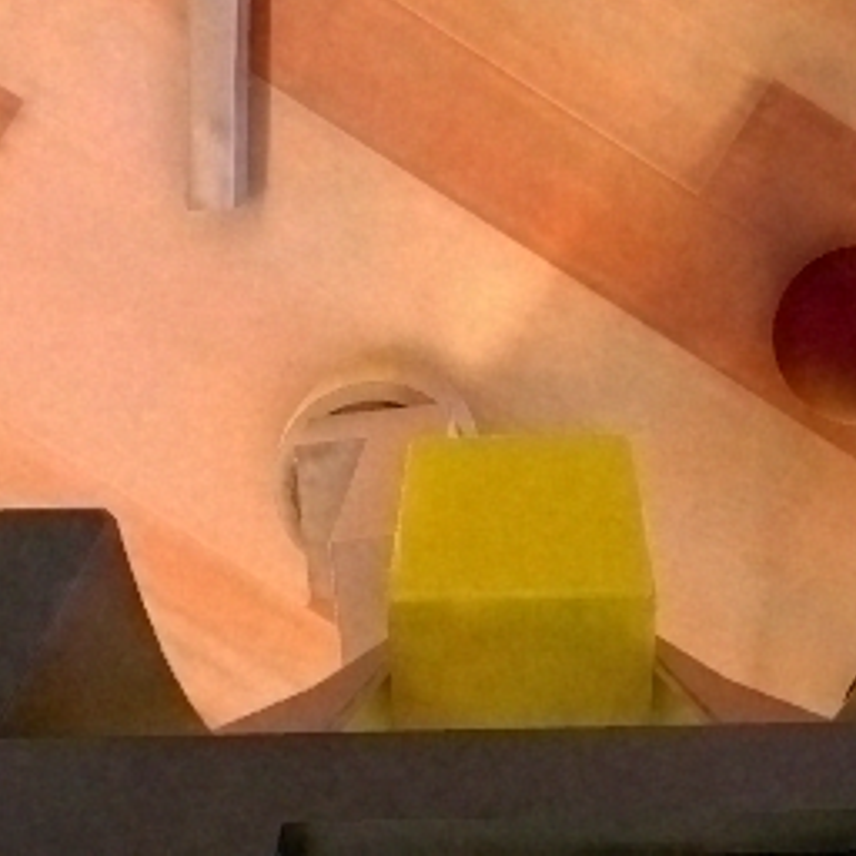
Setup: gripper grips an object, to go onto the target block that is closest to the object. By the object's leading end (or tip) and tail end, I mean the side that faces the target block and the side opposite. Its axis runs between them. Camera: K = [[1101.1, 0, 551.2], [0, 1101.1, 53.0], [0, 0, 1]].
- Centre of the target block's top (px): [387, 633]
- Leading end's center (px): [521, 617]
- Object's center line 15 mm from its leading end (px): [521, 711]
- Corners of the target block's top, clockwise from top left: [323, 540], [428, 527], [451, 725], [346, 739]
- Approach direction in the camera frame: [-0.03, -0.02, 1.00]
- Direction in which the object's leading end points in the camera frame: [-0.03, -0.29, 0.96]
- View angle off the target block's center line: 29°
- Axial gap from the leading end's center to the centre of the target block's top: 11.5 mm
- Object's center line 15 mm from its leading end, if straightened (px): [521, 681]

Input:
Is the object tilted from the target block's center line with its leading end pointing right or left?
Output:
Left

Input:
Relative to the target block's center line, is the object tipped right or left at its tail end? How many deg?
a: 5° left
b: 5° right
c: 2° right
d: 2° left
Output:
c

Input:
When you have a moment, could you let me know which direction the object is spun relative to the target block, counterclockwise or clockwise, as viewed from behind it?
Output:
Clockwise

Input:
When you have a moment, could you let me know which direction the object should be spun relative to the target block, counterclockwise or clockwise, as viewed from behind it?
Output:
Counterclockwise

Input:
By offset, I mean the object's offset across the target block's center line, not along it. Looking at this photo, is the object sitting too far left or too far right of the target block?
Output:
It's sitting too far right.

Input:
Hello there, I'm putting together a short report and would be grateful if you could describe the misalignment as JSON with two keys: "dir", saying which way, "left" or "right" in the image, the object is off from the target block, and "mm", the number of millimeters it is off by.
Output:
{"dir": "right", "mm": 18.7}

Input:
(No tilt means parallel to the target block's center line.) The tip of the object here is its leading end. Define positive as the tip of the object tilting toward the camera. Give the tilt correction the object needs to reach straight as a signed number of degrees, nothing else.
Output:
-16

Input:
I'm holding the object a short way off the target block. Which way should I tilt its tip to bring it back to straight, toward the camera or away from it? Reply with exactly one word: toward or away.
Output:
away

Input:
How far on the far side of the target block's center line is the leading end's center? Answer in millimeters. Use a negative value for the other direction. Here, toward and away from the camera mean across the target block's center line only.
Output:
-10.2

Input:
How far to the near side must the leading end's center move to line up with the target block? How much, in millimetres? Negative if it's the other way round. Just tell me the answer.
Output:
-10.2
